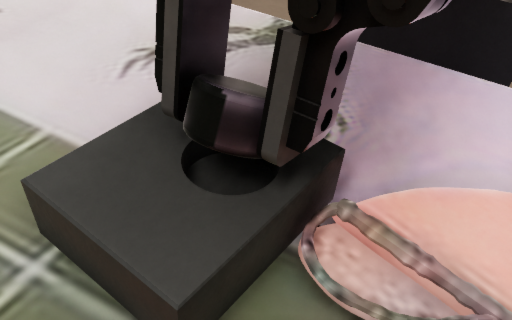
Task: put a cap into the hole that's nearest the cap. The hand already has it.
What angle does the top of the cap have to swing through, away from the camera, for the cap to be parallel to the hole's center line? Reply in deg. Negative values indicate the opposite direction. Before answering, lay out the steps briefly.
If it were straight, the cap would be seen about 50° from end-on
It's seen about 74° from end-on
Its top leans 74 - 50 = 24° away from the camera, so its leading end points towards the camera
So: -24

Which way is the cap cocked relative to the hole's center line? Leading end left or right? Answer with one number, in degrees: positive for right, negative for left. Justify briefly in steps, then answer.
Leading end at [229, 142]
10 mm back along its center line: [237, 111]
If it were straight, that would be at [230, 115]
The difference has a component of 7.1 px right
At about 3.38 px/mm, that's 7.1 / 3.38 = 2.1 mm
Its top leans asin(2.1 / 10) = 12° that way, so its leading end points left
So: -12

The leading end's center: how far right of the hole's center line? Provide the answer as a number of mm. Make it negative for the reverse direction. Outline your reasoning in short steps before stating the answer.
Leading end at [229, 142], hole at [230, 159]
Gap along the axis ≈ 6.6 mm
Pushed straight in, it lands at [229, 158]
Its miss has a component of 2.0 px left
Scale that way ≈ 3.17 px/mm
Offset = 2.0 / 3.17 = 0.6 mm
So: -0.6

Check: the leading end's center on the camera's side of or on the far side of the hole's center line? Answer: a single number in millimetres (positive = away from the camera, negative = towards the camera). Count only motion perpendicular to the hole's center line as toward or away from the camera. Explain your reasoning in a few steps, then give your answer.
Leading end at [229, 142], hole at [230, 159]
Gap along the axis ≈ 6.6 mm
Pushed straight in, it lands at [229, 158]
Its miss has a component of 1.2 px away from the camera
Scale that way ≈ 2.11 px/mm
Offset = 1.2 / 2.11 = 0.6 mm
So: 0.6
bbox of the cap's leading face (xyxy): [182, 125, 275, 160]
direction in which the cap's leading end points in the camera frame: [-0.26, 0.92, 0.29]
